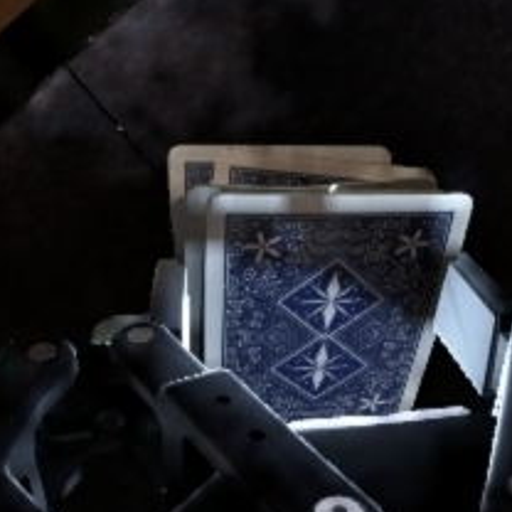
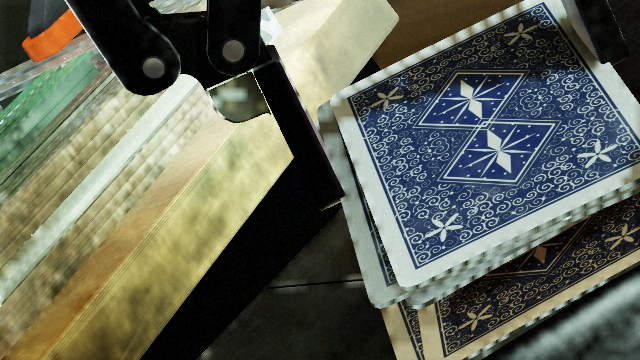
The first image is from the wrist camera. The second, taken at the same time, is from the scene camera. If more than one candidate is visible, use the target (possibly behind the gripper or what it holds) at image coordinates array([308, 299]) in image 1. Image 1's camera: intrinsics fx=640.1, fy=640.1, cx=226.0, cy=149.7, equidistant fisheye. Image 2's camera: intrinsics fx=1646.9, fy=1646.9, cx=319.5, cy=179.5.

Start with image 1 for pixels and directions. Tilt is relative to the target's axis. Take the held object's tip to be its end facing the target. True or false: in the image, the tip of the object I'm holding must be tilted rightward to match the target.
True
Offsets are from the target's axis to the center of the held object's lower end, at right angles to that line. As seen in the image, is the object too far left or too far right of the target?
Too far left
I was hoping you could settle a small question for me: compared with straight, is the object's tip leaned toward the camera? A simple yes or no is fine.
Yes
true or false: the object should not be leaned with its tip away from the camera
false
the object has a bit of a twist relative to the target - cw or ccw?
ccw
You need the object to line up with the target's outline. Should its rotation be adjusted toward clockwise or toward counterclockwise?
It should be adjusted toward clockwise.
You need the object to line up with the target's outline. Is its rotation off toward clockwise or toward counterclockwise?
It's off toward counterclockwise.
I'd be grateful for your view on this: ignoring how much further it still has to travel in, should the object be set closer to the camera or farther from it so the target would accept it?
farther
